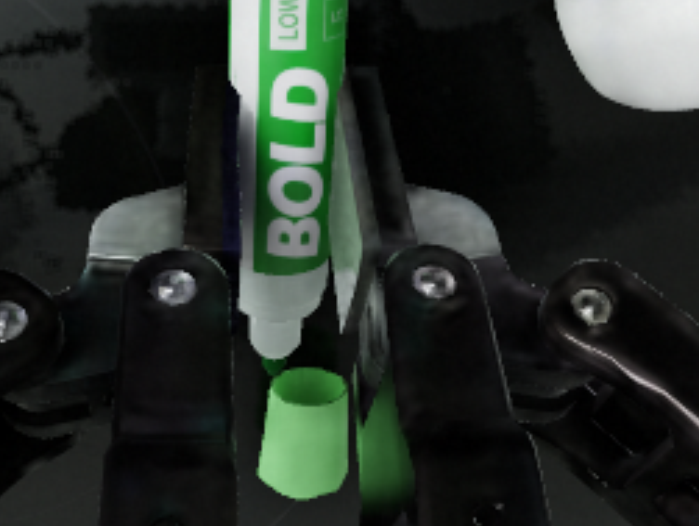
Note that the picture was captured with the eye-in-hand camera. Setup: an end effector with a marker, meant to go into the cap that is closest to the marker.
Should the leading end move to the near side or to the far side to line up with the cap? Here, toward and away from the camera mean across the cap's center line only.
far side

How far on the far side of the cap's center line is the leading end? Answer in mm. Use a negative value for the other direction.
-4.2

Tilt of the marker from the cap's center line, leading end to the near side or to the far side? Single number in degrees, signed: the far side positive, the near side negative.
10

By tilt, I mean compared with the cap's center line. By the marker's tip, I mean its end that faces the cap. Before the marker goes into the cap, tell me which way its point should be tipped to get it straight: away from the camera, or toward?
Toward

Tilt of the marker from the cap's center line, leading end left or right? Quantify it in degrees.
1° left

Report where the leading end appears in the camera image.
(273, 373)

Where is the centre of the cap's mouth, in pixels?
(309, 386)

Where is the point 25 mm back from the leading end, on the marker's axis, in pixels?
(278, 270)

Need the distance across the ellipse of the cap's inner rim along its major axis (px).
70

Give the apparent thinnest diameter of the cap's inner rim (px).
36

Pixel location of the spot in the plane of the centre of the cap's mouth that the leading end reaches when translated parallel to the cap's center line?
(272, 396)

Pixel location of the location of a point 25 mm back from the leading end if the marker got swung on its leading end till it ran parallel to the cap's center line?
(277, 259)
